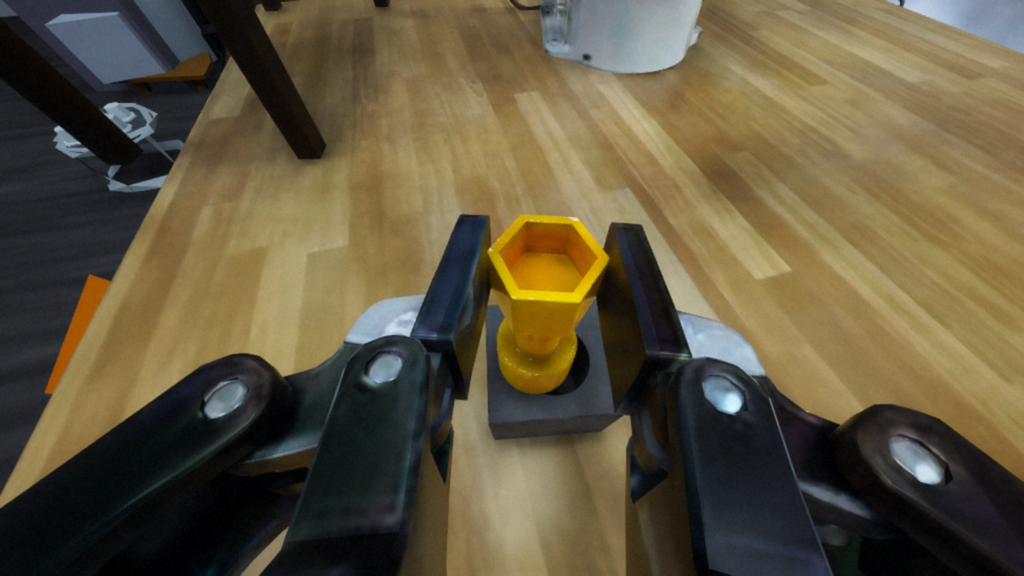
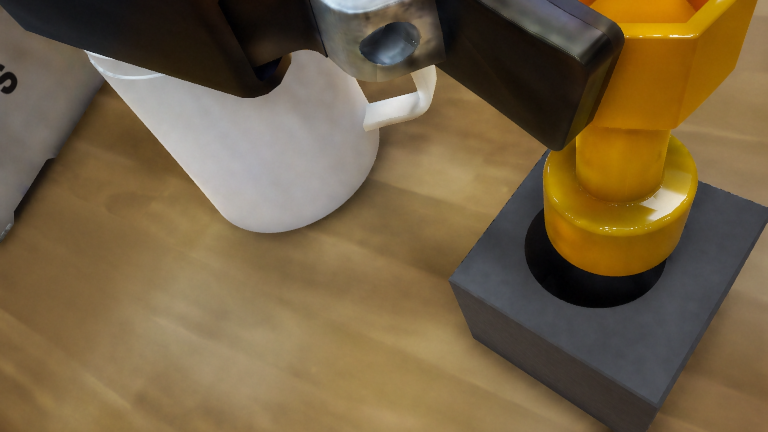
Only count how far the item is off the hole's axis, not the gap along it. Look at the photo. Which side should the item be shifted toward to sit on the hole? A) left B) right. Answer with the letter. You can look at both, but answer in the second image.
A
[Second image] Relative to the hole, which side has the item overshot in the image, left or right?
Right
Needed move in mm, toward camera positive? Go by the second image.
7 mm
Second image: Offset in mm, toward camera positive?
-7 mm
